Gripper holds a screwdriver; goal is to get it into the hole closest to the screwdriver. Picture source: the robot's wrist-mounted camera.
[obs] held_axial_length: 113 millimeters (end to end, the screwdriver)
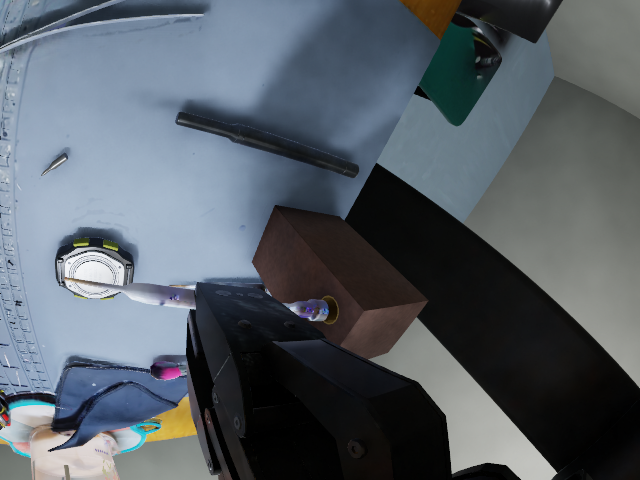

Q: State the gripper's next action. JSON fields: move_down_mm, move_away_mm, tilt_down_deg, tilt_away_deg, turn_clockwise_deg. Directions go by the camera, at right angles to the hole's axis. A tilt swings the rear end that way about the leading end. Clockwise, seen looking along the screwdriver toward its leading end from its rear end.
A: {"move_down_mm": 0.0, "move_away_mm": -2.0, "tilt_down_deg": 7, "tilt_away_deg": -1, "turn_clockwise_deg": 0}
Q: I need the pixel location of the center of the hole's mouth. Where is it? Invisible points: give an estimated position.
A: (328, 309)
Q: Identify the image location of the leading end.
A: (321, 310)
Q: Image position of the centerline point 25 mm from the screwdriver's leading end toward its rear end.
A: (277, 308)
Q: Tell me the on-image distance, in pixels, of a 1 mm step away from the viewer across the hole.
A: 1.4
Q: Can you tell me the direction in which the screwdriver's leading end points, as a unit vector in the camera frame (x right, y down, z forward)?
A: [0.77, 0.18, 0.61]
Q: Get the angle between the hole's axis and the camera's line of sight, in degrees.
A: 47.4
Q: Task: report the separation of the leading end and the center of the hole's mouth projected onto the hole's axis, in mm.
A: 2.5
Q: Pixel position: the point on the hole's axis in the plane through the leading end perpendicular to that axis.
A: (324, 310)
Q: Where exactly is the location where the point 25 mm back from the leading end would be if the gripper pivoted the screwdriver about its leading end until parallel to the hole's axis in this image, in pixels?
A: (278, 314)
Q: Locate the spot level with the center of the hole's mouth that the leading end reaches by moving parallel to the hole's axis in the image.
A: (325, 310)
